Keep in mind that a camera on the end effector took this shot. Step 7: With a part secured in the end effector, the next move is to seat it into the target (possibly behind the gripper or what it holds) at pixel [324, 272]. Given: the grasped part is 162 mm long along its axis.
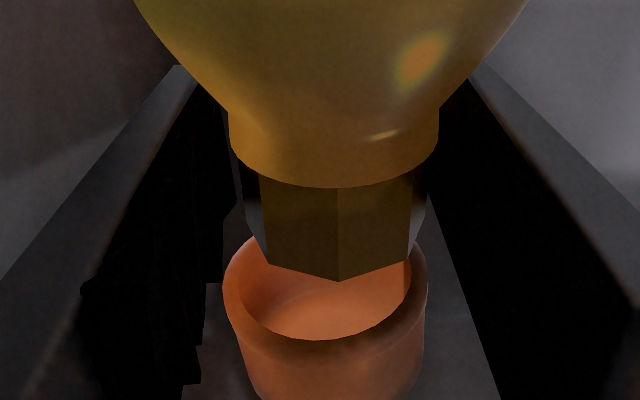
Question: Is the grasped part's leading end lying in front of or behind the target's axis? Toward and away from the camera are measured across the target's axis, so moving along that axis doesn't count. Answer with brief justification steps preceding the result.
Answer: Leading end at [335, 219], target at [324, 272]
Gap along the axis ≈ 8.7 mm
Pushed straight in, it lands at [340, 263]
Its miss has a component of 6.3 px away from the viewer
Scale that way ≈ 4.5 px/mm
Offset = 6.3 / 4.5 = 1.4 mm
=> Behind
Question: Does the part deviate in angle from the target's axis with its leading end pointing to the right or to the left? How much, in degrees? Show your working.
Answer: Leading end at [335, 219]
20 mm back along its center line: [333, 94]
If it were straight, that would be at [321, 93]
The difference has a component of 11.7 px to the right
At about 8.07 px/mm, that's 11.7 / 8.07 = 1.4 mm
Its back end leans asin(1.4 / 20) = 4° that way, so its leading end points to the left
=> 4° left
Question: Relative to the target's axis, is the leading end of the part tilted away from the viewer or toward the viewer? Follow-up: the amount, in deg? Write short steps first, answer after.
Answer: Leading end at [335, 219]
20 mm back along its center line: [333, 94]
If it were straight, that would be at [321, 93]
The difference has a component of 1.5 px toward the viewer
At about 3.58 px/mm, that's 1.5 / 3.58 = 0.4 mm
Its back end leans asin(0.4 / 20) = 1° that way, so its leading end points away from the viewer
=> 1° away
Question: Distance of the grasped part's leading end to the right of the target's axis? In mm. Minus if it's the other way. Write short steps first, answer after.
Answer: Leading end at [335, 219], target at [324, 272]
Gap along the axis ≈ 8.7 mm
Pushed straight in, it lands at [340, 263]
Its miss has a component of 17.0 px to the right
Scale that way ≈ 6.56 px/mm
Offset = 17.0 / 6.56 = 2.6 mm
=> +2.6
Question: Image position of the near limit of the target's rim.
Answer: [331, 340]
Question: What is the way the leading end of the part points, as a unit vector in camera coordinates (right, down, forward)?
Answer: [0.03, 0.80, 0.61]
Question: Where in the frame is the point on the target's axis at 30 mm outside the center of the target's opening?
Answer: [300, 91]
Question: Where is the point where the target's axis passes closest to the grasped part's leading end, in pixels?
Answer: [318, 227]
